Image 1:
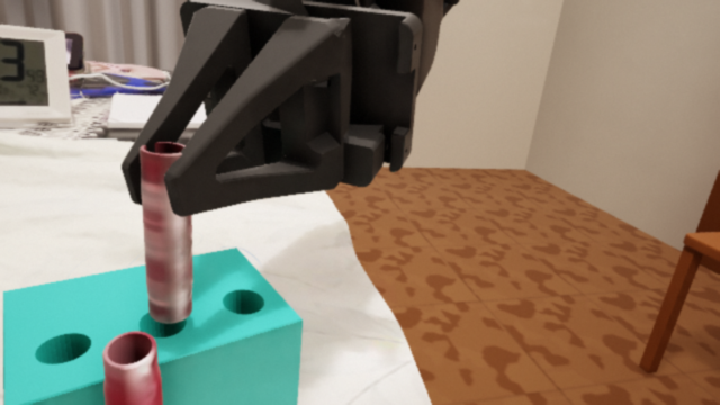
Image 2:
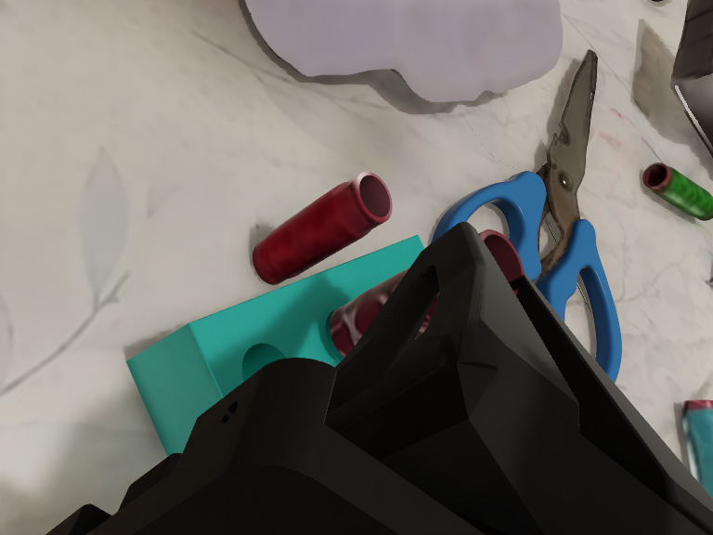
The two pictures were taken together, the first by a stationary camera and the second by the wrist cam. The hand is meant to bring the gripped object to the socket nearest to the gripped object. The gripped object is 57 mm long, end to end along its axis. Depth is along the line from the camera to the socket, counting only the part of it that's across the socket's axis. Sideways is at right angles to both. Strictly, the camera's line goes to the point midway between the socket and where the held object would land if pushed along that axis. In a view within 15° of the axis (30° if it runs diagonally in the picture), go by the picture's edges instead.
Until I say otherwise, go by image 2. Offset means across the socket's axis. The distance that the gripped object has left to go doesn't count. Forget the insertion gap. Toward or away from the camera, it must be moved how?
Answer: Away from the camera
